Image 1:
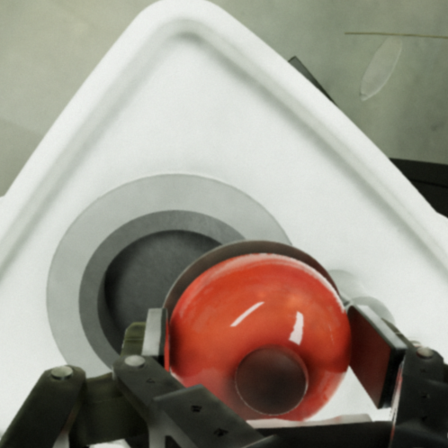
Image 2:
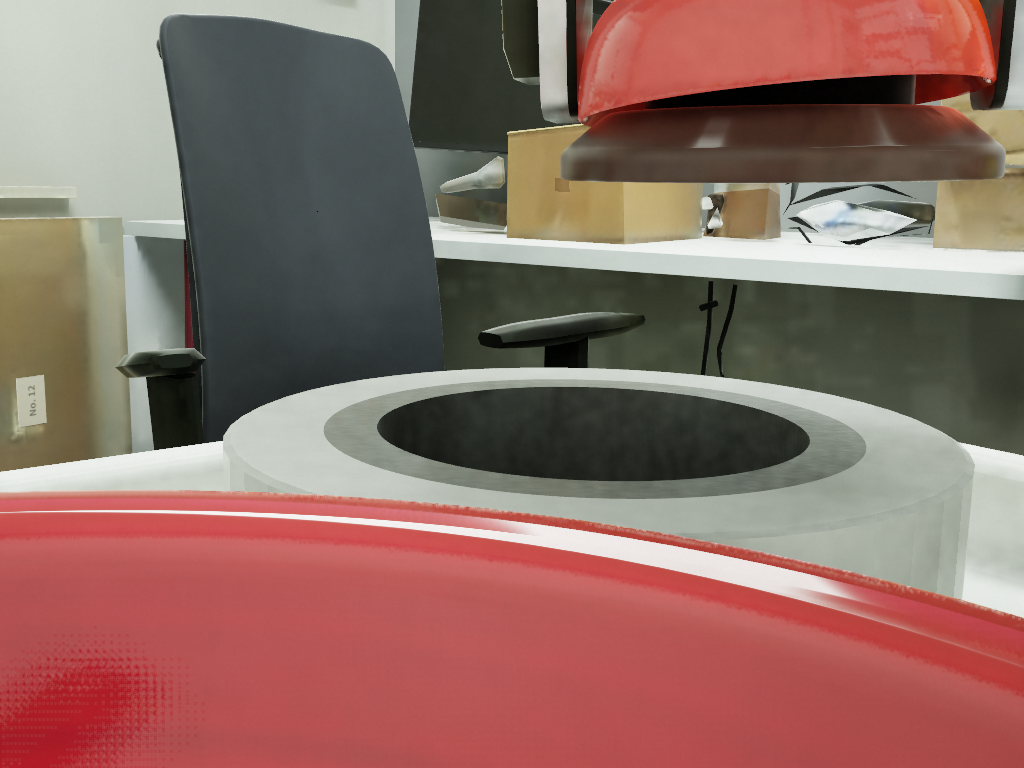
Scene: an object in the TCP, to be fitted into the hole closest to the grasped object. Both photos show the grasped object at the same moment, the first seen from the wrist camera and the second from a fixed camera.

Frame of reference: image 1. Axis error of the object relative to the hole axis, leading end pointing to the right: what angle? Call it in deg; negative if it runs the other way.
2
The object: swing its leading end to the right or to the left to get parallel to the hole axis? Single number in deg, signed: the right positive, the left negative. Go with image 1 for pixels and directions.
-2
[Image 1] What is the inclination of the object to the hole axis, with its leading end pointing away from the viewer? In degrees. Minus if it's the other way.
-1
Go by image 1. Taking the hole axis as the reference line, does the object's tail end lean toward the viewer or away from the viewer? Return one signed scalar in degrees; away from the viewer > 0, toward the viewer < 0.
1
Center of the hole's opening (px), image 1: (175,307)
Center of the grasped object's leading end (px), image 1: (252,329)
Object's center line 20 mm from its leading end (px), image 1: (261,353)
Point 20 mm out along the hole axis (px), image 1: (176,323)
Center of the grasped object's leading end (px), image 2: (772,177)
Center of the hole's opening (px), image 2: (590,425)
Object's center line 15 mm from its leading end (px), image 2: (776,86)
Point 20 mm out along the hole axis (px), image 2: (594,312)
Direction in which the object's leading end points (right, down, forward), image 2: [0.01, 0.98, 0.20]
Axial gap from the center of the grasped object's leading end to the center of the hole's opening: 43.4 mm
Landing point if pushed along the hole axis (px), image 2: (758,427)
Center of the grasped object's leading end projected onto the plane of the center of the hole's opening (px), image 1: (236,294)
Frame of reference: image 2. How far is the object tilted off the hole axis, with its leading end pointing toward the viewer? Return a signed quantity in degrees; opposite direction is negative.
-1
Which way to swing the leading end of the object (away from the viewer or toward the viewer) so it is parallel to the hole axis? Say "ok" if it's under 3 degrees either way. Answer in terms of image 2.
ok
